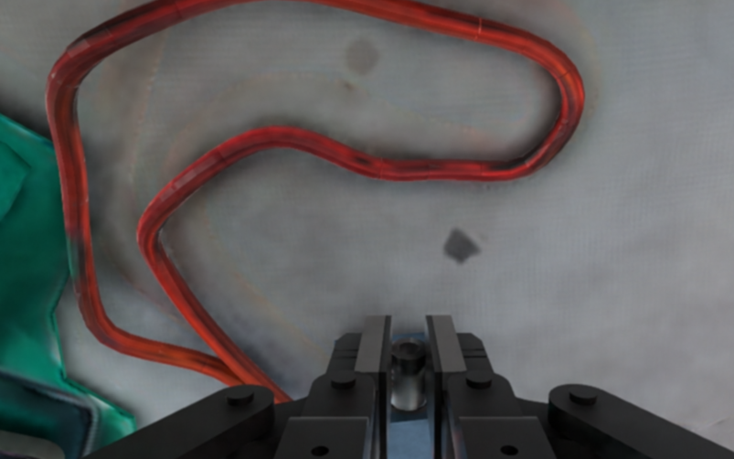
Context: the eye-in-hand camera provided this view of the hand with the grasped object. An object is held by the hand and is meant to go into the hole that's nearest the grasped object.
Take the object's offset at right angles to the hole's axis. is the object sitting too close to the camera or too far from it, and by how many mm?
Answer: too close to the camera, 5.5 mm
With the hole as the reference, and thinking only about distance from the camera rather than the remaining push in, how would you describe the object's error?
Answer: Closer to the camera than the target
